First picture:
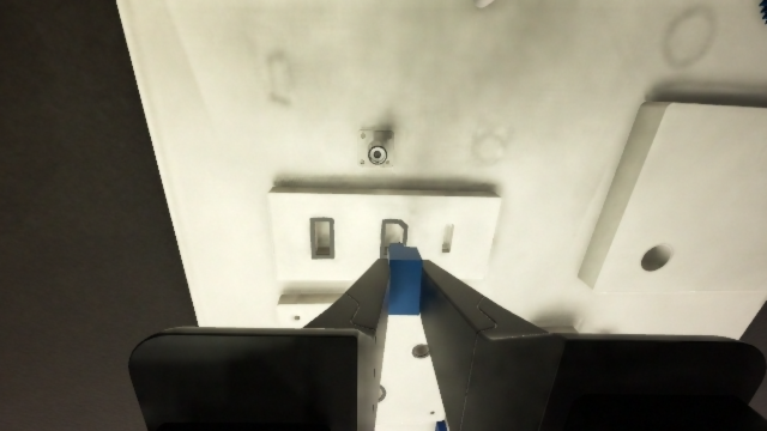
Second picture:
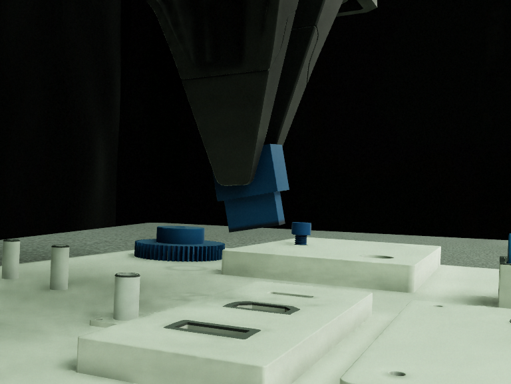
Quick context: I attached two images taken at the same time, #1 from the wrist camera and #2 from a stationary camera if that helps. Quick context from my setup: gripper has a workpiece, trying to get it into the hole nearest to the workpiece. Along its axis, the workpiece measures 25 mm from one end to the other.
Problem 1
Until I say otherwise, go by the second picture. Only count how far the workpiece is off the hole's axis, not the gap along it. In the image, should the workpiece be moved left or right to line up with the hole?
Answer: Right
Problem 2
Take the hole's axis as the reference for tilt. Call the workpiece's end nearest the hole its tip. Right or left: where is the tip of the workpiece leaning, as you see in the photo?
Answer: right
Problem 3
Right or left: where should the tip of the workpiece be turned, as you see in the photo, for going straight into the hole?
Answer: left
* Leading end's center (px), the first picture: [399, 262]
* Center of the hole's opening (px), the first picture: [393, 239]
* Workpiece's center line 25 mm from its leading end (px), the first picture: [404, 287]
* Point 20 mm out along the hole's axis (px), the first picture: [399, 259]
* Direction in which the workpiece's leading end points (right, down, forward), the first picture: [-0.02, -0.21, 0.98]
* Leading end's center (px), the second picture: [258, 227]
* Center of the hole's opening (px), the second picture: [263, 306]
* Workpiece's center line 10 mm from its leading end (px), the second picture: [253, 197]
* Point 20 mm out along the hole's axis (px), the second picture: [265, 245]
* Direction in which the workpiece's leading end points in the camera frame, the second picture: [0.16, 0.99, -0.01]
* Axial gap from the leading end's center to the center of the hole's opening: 26 mm
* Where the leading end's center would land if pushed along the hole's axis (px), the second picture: [255, 306]
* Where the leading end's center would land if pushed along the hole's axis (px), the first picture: [392, 235]
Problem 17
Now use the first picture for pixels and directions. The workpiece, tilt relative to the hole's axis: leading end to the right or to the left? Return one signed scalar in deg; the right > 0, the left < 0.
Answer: 1
